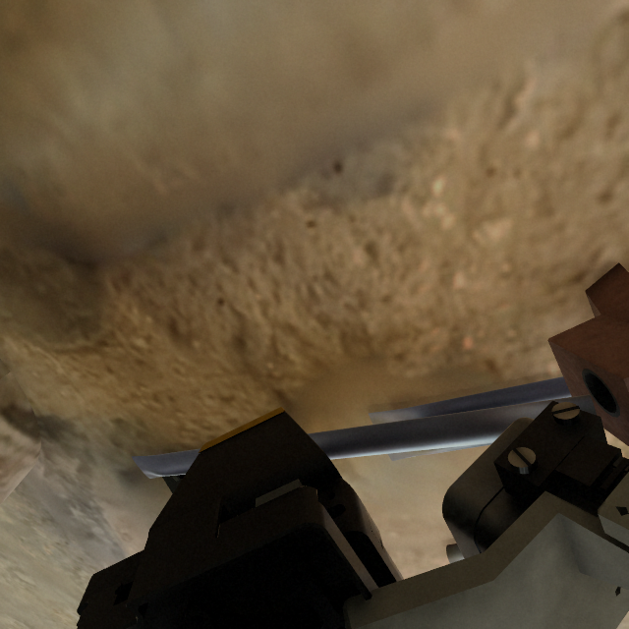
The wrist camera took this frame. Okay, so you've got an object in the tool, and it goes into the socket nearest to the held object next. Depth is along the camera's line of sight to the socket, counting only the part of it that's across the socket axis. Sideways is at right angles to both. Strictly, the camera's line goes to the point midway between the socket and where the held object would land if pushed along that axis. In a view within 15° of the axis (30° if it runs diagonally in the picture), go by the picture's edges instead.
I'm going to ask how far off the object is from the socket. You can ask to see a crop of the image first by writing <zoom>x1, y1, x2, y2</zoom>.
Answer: <zoom>419, 320, 629, 530</zoom>
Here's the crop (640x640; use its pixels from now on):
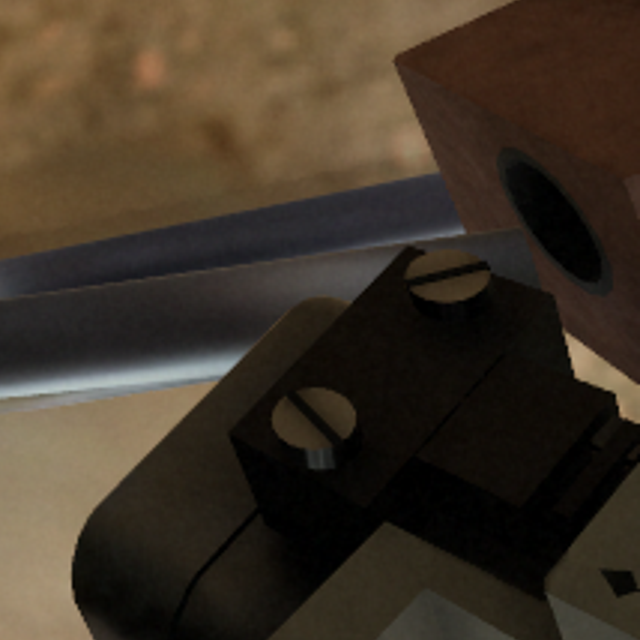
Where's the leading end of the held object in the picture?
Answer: (538, 282)
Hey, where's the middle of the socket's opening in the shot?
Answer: (552, 220)
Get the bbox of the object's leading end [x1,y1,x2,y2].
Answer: [520, 226, 556, 341]
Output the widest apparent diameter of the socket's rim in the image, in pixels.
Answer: 151 px
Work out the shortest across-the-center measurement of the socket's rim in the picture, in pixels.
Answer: 48 px
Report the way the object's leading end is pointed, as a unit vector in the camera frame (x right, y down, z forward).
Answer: [0.85, -0.25, -0.47]
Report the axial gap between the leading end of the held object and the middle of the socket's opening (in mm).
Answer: 4.2 mm
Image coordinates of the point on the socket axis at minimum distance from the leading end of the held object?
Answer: (511, 238)
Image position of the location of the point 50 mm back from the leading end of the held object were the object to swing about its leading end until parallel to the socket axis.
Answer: (80, 479)
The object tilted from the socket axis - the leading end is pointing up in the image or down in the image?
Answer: down
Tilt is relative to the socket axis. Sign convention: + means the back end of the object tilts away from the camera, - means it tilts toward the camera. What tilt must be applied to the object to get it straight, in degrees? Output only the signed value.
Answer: -16
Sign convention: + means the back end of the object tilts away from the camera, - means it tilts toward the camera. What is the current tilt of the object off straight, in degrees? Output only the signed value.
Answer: +16
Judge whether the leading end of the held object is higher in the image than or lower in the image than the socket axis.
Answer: lower
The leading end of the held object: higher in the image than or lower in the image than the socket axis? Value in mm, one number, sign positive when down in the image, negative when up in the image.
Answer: 4.7
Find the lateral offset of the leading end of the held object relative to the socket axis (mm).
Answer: 4.8 mm
